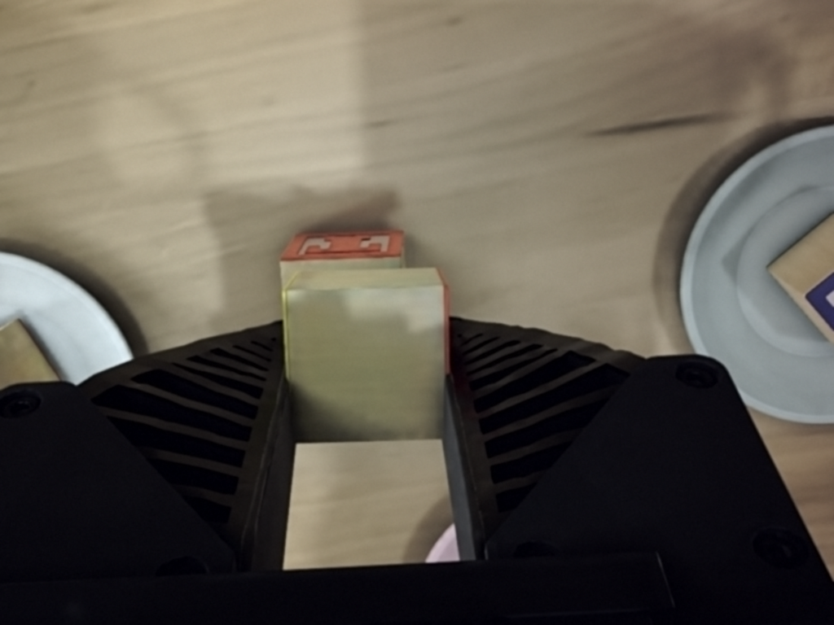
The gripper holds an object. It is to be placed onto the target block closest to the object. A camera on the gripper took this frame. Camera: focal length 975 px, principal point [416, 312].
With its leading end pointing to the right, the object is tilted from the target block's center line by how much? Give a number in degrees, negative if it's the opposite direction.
-1
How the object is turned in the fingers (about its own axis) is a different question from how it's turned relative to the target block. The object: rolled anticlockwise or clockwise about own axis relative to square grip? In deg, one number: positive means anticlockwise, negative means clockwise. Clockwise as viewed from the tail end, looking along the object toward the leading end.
-1
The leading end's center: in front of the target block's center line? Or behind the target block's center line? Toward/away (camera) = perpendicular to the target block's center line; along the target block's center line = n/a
In front
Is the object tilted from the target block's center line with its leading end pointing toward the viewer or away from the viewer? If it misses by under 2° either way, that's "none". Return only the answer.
Away
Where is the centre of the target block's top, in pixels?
[343, 316]
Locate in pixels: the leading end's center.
[370, 337]
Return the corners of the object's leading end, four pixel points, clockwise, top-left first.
[296, 271], [439, 267], [442, 401], [302, 405]
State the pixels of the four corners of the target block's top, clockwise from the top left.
[278, 257], [401, 253], [406, 373], [288, 377]
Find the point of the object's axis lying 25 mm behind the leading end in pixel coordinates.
[368, 361]
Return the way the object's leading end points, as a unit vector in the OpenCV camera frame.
[-0.03, -0.16, 0.99]
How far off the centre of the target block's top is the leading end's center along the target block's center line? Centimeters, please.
2.9 cm
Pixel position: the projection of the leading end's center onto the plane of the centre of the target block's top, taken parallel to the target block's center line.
[377, 300]
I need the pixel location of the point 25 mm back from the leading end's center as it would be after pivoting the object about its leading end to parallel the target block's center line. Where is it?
[362, 376]
